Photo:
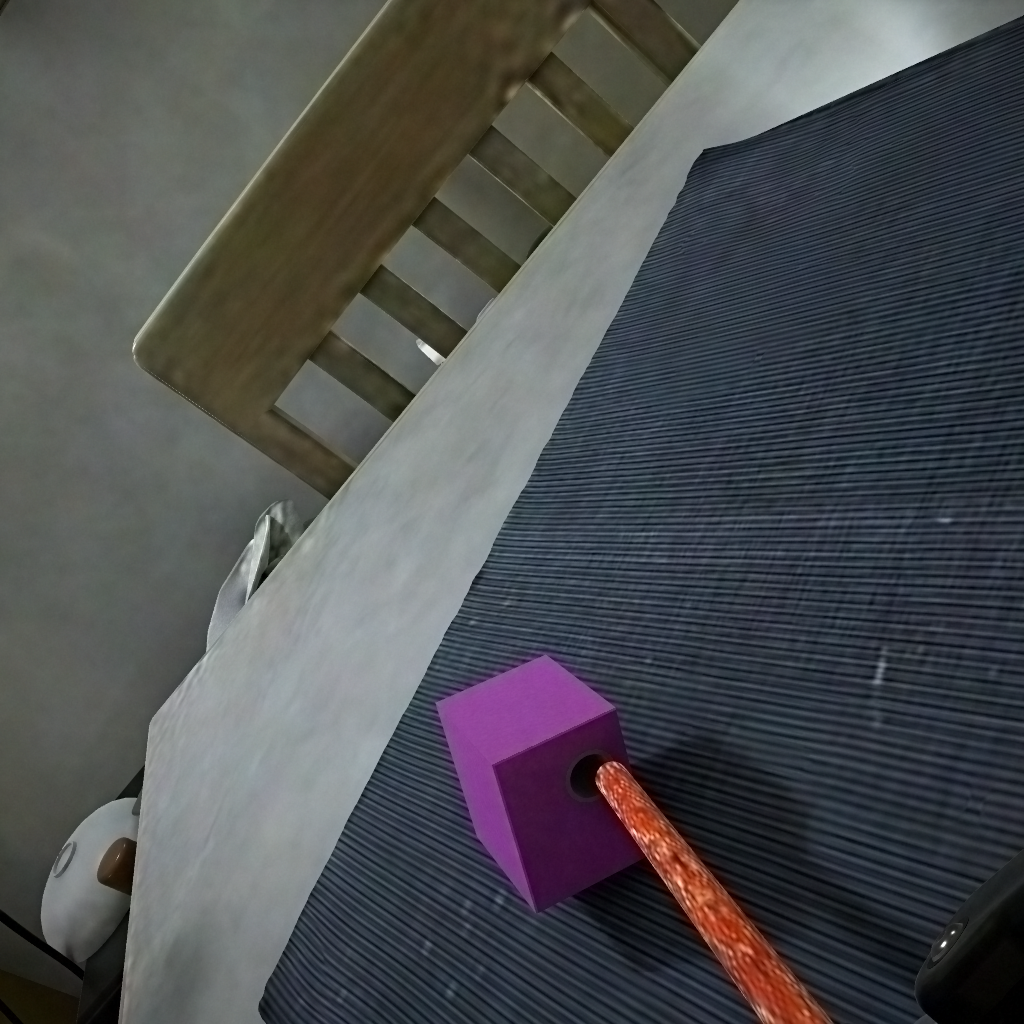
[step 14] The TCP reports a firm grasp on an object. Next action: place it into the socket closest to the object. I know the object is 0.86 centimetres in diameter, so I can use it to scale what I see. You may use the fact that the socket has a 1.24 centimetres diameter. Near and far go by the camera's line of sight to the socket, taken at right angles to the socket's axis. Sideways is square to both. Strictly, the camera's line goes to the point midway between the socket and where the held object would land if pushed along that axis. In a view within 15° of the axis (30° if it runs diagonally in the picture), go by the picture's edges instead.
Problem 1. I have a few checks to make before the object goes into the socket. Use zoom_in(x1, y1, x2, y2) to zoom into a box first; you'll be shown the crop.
zoom_in(530, 690, 690, 850)
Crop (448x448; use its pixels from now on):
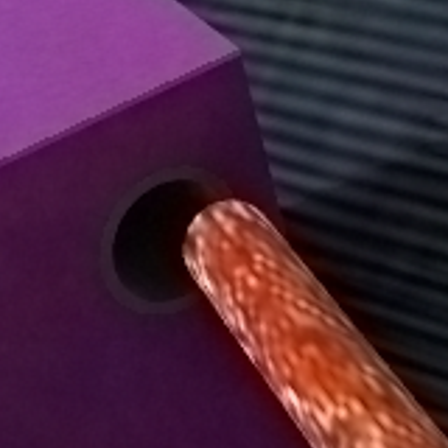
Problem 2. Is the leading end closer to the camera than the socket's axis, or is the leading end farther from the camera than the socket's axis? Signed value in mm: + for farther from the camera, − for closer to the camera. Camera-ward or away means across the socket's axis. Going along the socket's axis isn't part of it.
-3
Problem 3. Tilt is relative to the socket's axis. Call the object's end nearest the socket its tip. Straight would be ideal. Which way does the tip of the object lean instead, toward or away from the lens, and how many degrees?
Away from the lens, 15°
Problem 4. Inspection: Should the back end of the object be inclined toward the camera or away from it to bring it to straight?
The back end should be inclined 15° away from the camera.
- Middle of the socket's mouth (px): (171, 240)
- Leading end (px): (227, 244)
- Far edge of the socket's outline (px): (210, 276)
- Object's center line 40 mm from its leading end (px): (353, 410)
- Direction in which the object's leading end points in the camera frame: [-0.16, -0.09, 0.98]
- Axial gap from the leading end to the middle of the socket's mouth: 11 mm
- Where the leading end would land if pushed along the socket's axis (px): (174, 196)
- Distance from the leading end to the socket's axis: 4 mm
